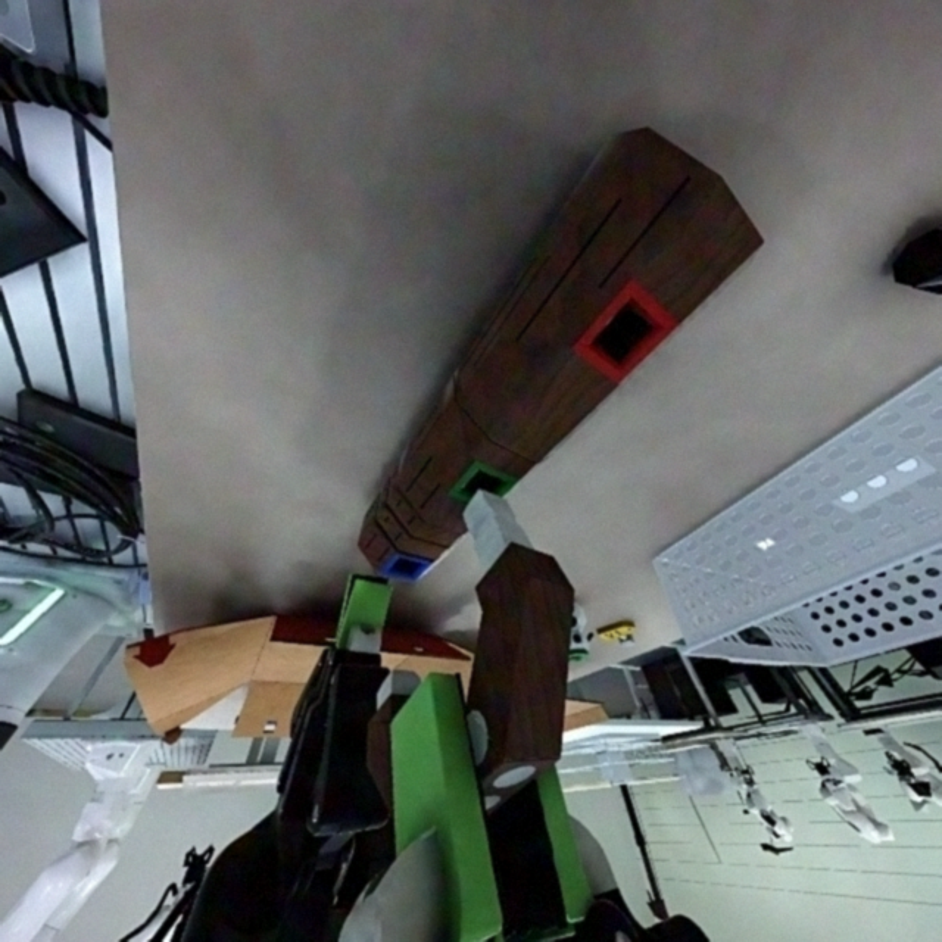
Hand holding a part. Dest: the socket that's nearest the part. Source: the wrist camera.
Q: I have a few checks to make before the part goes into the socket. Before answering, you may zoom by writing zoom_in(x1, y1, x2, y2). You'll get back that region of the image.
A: zoom_in(380, 380, 620, 620)
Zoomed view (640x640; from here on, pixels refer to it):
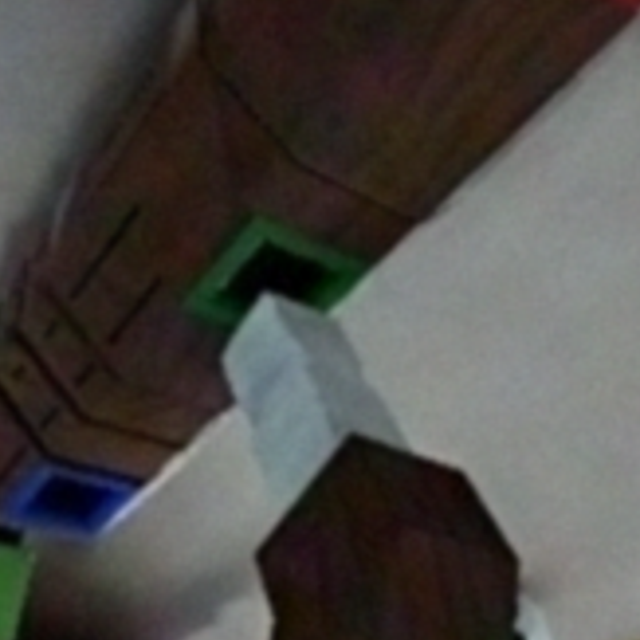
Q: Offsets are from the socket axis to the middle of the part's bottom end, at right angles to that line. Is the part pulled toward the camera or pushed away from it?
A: pulled
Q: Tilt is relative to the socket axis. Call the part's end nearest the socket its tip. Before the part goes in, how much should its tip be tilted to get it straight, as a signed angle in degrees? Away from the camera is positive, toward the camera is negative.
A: -12°
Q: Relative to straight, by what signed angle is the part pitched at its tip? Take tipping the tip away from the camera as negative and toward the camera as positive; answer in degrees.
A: -12°
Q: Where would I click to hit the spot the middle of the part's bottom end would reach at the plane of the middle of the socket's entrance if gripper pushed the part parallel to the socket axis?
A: x=265, y=271
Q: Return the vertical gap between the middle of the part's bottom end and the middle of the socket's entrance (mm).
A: 10.4 mm
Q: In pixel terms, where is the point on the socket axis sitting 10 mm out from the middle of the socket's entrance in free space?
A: x=282, y=339
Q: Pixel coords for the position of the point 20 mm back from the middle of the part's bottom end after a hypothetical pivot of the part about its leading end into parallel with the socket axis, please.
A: x=289, y=449
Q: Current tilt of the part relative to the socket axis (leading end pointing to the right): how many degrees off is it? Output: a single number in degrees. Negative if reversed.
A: -11
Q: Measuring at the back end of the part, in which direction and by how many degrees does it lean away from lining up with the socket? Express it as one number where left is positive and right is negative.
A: -11°
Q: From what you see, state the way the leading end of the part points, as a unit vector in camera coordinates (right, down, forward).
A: [-0.24, -0.50, 0.84]
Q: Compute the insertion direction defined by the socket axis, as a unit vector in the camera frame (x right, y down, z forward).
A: [-0.07, -0.69, 0.72]
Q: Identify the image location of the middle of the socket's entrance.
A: x=275, y=287
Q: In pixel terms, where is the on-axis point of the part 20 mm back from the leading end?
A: x=317, y=421
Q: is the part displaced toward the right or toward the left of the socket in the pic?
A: toward the left
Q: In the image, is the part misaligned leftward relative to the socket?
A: Yes
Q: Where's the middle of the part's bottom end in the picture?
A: x=272, y=324
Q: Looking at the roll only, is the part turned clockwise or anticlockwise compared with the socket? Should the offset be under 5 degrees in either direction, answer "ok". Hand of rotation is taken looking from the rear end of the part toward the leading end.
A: ok
